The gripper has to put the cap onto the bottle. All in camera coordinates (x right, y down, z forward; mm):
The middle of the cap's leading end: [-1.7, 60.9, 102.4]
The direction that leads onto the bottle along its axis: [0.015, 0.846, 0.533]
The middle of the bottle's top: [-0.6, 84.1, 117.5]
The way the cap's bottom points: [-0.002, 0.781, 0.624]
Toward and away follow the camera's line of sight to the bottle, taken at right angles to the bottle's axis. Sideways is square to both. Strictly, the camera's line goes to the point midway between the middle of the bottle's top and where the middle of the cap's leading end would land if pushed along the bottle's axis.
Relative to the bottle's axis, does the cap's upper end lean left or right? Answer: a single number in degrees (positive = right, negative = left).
1
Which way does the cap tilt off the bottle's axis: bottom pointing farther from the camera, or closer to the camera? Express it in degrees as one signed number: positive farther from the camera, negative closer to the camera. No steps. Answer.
6
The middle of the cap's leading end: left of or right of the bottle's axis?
left
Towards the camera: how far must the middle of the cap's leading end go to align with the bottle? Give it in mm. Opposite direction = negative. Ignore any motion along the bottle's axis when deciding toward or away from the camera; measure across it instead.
-0.3
